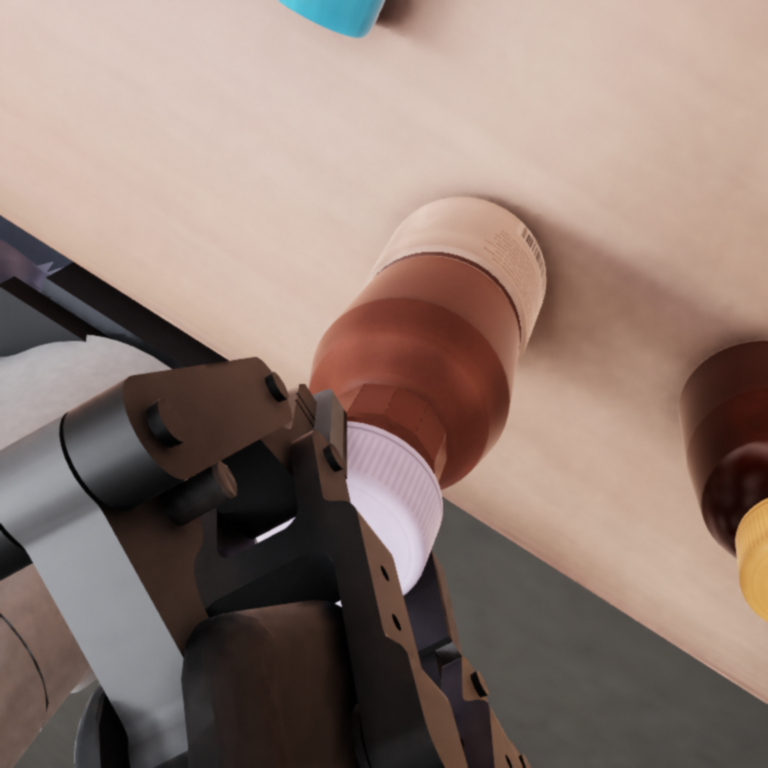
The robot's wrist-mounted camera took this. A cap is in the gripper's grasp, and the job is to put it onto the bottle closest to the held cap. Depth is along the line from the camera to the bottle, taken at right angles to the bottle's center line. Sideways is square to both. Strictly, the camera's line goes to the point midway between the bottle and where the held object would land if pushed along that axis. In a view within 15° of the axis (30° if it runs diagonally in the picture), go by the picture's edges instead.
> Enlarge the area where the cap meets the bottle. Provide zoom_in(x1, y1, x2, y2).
zoom_in(220, 300, 520, 600)
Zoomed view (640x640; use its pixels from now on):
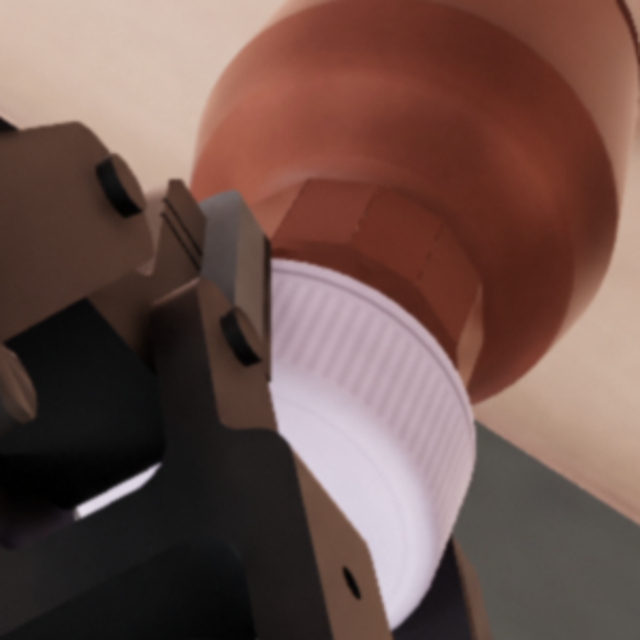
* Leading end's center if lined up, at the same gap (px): x=279, y=443
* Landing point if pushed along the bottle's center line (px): x=337, y=330
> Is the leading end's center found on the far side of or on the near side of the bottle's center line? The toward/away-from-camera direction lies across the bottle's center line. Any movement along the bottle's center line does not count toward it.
Near side
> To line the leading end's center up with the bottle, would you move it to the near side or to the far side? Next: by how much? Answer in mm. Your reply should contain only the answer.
5.7 mm to the far side
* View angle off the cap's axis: 41°
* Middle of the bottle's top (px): x=319, y=362
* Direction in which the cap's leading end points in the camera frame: [0.26, -0.48, 0.84]
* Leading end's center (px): x=298, y=409
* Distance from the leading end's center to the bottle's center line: 5.7 mm
